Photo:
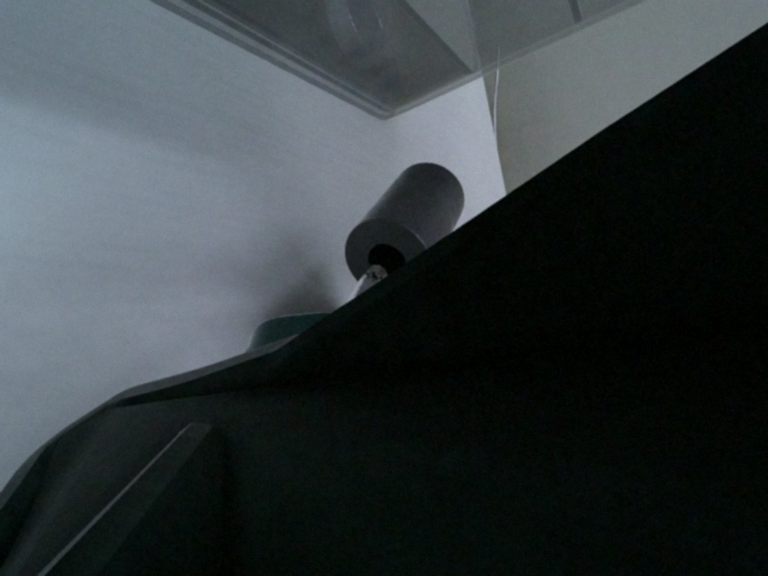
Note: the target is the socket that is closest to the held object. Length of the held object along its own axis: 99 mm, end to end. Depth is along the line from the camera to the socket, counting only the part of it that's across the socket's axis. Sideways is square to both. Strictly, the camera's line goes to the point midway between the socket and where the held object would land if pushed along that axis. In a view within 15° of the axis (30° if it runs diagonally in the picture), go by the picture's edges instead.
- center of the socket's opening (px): [386, 261]
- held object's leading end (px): [379, 268]
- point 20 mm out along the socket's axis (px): [358, 305]
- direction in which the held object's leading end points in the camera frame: [0.24, -0.50, 0.83]
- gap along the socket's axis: 4.3 mm
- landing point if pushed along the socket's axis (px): [385, 260]

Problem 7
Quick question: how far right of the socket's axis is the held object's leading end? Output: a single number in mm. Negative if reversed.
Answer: -0.5

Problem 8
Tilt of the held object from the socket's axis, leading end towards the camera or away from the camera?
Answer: away

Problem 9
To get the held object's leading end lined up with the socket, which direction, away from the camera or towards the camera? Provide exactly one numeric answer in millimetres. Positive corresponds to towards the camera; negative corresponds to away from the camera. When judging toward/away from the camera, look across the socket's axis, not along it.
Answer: -0.1

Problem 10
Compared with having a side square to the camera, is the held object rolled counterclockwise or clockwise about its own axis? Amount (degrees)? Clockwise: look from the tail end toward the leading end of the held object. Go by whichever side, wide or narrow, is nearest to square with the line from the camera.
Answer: 4.3 degrees clockwise
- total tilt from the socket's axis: 7.3 degrees
